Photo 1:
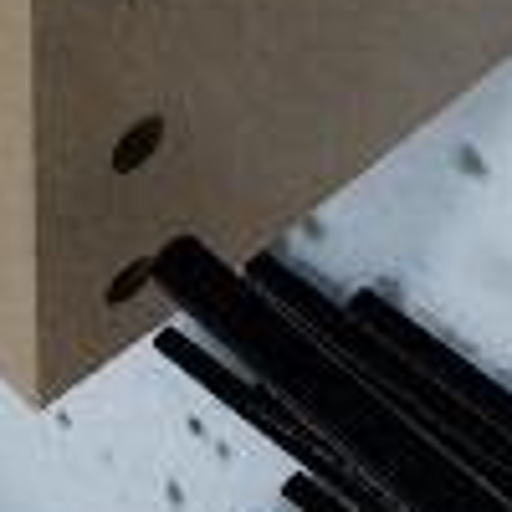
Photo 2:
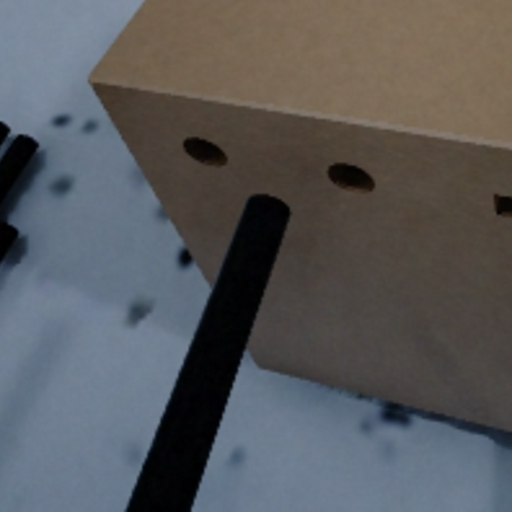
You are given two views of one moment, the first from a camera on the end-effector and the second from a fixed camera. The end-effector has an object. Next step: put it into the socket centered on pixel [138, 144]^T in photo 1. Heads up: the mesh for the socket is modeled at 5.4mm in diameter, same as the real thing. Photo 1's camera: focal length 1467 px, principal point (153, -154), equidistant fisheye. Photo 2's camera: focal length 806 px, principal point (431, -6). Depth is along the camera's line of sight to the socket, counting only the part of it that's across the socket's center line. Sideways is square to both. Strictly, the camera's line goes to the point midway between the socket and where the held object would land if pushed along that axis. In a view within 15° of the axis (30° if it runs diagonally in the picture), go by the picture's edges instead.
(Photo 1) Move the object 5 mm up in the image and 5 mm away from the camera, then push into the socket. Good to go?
Not yet. That move goes the wrong way. Swing the object's rear end 9° away from the camera, pivoting on its leading end. Move the object 5 mm up in the image and 5 mm toward the camera. Then slide it straight in.
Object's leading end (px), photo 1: (173, 259)
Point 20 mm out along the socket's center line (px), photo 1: (333, 309)
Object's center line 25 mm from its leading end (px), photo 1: (407, 464)
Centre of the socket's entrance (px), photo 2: (351, 178)
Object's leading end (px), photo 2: (268, 208)
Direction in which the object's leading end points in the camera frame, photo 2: [0.15, -0.63, 0.77]
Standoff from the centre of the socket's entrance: 6 mm
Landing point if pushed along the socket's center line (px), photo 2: (291, 159)
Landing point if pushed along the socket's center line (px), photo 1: (118, 210)
